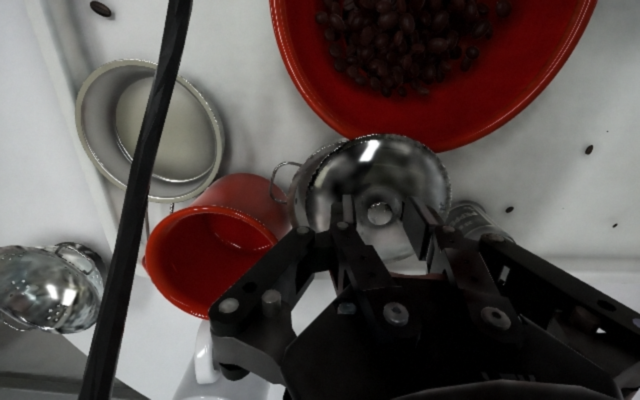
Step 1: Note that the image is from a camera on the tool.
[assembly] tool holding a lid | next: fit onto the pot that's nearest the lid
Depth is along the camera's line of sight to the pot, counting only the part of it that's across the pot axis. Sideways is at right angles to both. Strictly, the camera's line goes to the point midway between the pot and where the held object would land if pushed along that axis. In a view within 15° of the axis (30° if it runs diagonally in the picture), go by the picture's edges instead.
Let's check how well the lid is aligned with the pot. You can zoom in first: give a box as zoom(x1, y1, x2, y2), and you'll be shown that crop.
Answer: zoom(260, 70, 550, 360)
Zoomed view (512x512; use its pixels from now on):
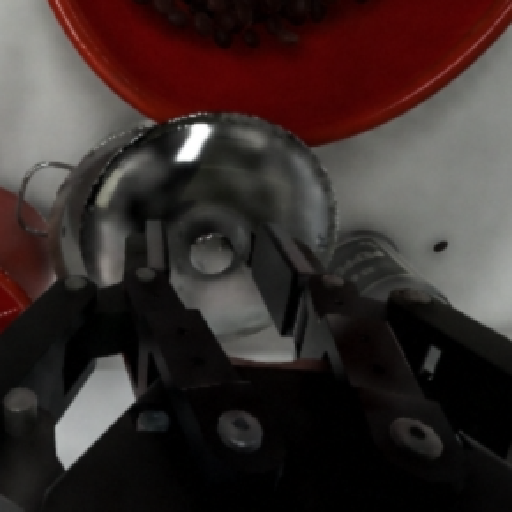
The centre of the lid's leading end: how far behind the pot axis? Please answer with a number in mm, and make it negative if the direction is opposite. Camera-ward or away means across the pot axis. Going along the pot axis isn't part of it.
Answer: -6.0
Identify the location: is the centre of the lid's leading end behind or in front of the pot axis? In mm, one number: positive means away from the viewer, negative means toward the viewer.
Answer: -6.0
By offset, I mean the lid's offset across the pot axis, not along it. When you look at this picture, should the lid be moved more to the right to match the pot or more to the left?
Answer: left
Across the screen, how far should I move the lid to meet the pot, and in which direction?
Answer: 15.1 mm to the left
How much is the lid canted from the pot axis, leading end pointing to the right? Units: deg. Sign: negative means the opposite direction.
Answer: 2
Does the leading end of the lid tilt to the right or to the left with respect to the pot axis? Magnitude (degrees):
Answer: 2° right
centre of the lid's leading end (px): [206, 240]
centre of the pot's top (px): [165, 241]
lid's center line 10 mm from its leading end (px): [211, 252]
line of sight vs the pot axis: 26°
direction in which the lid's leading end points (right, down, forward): [0.03, -0.41, 0.91]
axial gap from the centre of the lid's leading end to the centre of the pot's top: 21.8 mm
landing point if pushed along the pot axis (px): [196, 217]
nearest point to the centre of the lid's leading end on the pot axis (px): [172, 266]
